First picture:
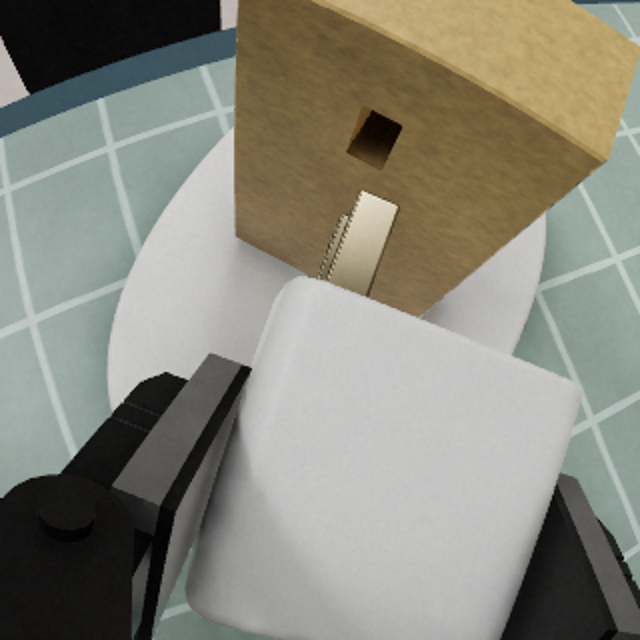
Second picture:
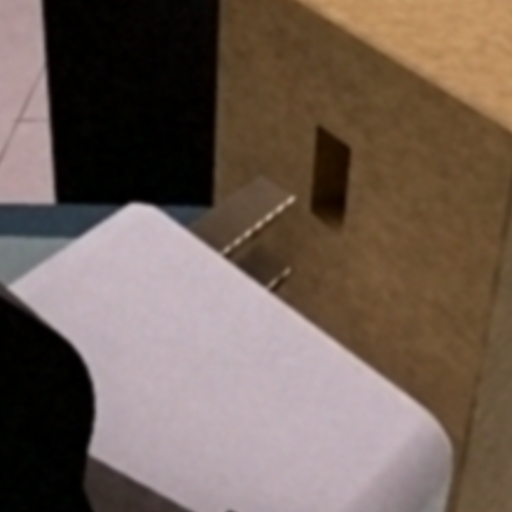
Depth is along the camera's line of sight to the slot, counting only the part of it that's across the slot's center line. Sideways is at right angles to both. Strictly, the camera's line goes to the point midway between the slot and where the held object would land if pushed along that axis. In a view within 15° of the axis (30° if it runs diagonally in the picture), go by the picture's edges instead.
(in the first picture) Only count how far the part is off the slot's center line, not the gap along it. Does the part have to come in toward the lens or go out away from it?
out
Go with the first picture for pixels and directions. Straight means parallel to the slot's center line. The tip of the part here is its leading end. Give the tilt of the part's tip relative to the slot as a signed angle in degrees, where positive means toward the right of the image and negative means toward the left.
-8°
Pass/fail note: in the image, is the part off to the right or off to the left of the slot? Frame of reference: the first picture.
Off to the right
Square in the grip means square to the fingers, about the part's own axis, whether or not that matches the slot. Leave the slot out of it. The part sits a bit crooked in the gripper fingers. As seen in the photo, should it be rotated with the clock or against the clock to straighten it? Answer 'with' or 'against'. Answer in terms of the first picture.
against
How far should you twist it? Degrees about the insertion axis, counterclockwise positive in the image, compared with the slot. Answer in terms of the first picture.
+6
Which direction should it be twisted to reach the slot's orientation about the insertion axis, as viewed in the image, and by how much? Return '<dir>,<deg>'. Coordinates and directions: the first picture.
counterclockwise,6
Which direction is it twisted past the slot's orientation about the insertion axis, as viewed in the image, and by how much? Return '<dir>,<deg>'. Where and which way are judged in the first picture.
clockwise,6
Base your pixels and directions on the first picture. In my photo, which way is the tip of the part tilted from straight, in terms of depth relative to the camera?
Toward the camera
